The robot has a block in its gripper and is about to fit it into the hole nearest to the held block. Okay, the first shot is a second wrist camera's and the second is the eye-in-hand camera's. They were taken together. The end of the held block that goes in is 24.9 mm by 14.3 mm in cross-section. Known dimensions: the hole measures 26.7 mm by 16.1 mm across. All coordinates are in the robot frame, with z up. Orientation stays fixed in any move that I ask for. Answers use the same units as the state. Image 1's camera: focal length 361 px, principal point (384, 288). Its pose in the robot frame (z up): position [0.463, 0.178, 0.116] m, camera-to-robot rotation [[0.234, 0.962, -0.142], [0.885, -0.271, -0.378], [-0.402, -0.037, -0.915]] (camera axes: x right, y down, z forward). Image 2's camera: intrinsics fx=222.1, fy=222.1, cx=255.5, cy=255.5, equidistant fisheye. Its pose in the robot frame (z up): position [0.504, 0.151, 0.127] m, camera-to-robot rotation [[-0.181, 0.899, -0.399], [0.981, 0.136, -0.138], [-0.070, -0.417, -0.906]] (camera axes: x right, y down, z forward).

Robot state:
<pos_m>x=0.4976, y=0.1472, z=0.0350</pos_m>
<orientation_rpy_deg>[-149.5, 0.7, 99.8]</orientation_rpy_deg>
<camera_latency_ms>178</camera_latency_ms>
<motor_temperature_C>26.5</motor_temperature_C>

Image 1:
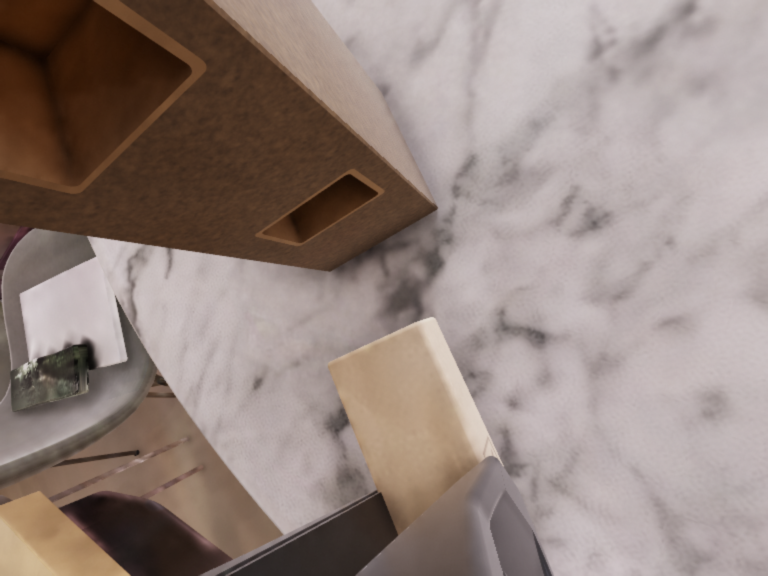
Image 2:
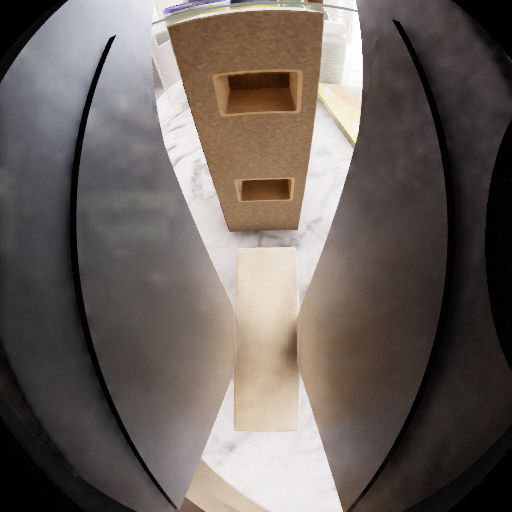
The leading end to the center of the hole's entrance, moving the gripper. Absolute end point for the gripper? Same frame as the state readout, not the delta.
x=0.4641, y=0.1410, z=0.0386
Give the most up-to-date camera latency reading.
178 ms
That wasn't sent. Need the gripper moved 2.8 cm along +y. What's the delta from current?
x=0.0000, y=0.0280, z=0.0000
